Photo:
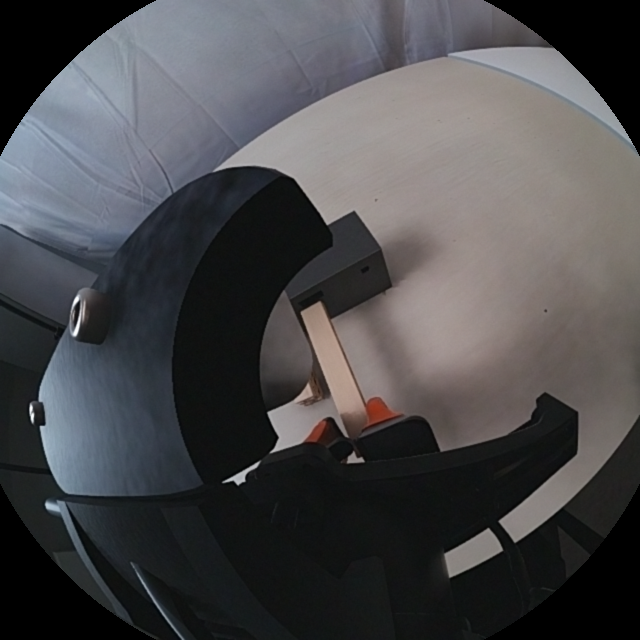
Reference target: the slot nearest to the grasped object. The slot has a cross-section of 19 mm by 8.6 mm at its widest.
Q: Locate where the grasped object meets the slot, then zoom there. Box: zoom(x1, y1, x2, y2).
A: zoom(240, 270, 360, 390)
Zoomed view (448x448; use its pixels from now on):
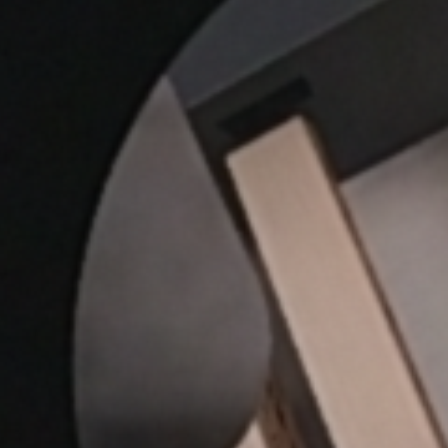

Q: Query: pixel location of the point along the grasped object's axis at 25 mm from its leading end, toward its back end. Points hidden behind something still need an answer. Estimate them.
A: [313, 252]

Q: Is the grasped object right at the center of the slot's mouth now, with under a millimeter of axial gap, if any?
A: no

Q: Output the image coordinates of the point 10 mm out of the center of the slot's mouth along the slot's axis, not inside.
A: [284, 151]

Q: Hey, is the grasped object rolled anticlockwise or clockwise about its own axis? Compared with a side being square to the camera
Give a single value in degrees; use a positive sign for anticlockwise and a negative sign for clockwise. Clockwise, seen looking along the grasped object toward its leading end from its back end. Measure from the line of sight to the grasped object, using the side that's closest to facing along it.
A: 16

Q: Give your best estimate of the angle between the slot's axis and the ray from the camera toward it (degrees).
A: 59

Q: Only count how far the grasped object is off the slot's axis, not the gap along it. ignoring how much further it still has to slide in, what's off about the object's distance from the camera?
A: it's too far

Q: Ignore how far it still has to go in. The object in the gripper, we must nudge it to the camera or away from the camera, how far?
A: To the camera, 6.5 mm.

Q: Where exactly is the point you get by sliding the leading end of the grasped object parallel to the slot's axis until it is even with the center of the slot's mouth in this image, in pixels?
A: [264, 128]

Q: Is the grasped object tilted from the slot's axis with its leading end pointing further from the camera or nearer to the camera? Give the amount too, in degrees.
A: 1 deg nearer

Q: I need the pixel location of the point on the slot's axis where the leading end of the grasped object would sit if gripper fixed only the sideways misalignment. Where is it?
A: [271, 120]

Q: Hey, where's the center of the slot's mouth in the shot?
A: [267, 108]
